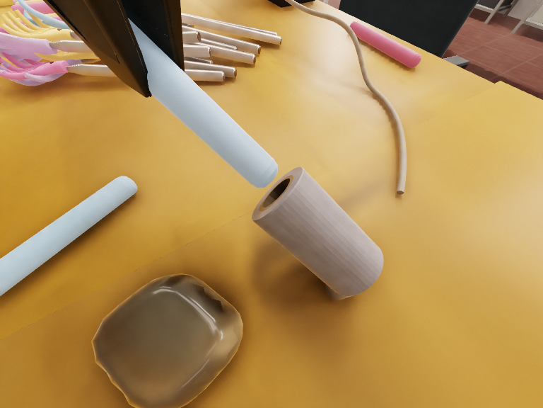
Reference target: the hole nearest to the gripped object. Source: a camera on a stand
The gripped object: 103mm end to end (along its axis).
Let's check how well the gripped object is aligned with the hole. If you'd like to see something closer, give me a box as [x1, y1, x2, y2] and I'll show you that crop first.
[150, 60, 330, 240]
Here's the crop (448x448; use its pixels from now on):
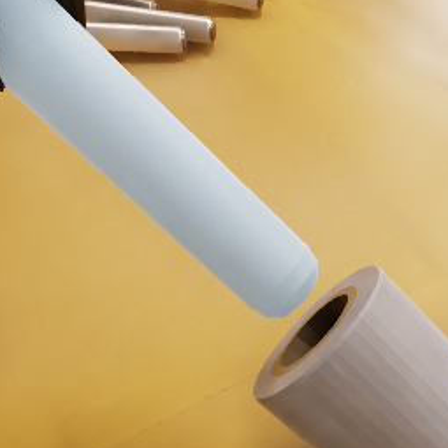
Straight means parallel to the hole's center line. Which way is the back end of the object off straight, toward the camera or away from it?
Away from the camera, by 2°.
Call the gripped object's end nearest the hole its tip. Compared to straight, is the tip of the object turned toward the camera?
Yes
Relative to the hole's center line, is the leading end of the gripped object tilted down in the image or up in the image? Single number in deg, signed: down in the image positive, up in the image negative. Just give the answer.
-1
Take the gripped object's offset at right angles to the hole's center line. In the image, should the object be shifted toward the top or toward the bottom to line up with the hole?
Toward the bottom
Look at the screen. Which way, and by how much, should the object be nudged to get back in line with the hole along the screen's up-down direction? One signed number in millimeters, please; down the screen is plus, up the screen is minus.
+2.4 mm
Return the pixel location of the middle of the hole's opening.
[312, 330]
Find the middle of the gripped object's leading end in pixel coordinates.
[303, 300]
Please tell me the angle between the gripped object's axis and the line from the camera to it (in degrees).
82 degrees
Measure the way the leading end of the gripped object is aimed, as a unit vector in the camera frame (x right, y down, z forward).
[0.73, 0.65, 0.22]
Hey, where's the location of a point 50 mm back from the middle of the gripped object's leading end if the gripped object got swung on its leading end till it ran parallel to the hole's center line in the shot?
[41, 47]
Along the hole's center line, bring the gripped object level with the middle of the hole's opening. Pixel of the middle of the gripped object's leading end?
[322, 319]
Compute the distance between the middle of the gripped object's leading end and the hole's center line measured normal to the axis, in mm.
2.5 mm
